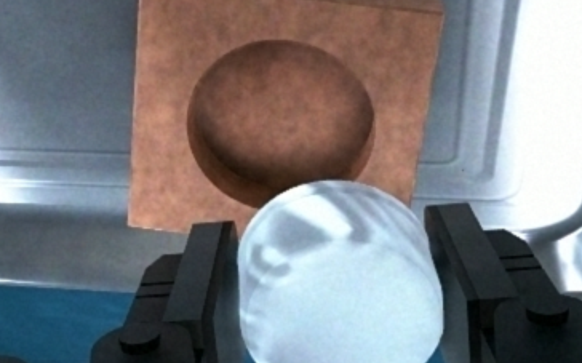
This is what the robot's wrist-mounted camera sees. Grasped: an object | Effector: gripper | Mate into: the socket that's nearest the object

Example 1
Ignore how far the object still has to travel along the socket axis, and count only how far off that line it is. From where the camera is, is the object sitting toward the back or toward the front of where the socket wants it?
back
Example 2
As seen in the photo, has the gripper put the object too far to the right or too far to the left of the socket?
It has put it too far to the right.
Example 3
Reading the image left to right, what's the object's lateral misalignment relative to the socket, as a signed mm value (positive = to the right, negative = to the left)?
+11.9 mm
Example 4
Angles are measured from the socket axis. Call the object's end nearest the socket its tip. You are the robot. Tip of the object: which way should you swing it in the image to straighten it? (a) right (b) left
a
